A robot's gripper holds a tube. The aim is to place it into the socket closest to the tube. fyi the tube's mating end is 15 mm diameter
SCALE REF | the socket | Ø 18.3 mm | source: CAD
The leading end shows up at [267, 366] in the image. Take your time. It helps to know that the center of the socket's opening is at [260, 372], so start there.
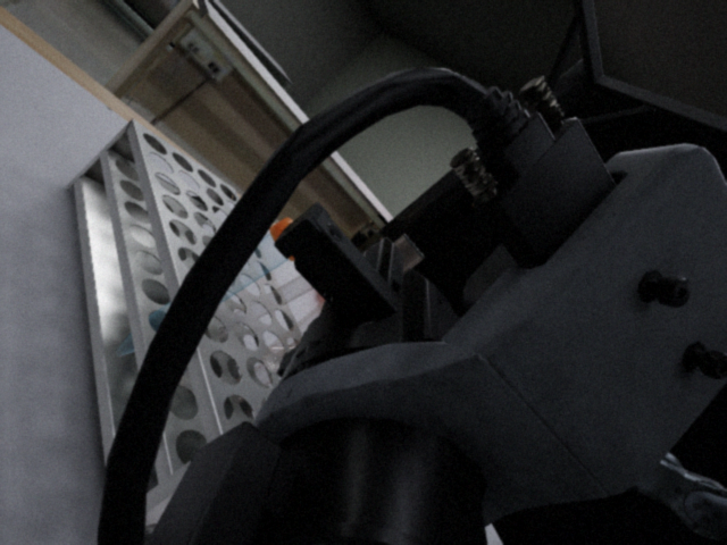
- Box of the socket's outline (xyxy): [246, 357, 273, 388]
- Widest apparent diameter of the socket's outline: 35 px
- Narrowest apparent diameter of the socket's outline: 20 px
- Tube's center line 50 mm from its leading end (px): [338, 308]
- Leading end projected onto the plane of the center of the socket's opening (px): [264, 368]
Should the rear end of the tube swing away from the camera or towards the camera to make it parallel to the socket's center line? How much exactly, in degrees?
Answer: Towards, 1°
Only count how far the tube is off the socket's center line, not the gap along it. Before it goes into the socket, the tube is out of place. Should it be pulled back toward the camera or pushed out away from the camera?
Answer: Pulled back
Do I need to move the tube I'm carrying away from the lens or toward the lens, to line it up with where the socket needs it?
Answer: I need to move it toward the lens.
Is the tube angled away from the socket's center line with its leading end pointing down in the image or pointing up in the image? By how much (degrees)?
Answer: Down, 2°
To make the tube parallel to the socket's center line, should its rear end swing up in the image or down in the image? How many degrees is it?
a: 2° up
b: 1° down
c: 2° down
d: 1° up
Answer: c
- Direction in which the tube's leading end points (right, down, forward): [-0.76, 0.63, 0.18]
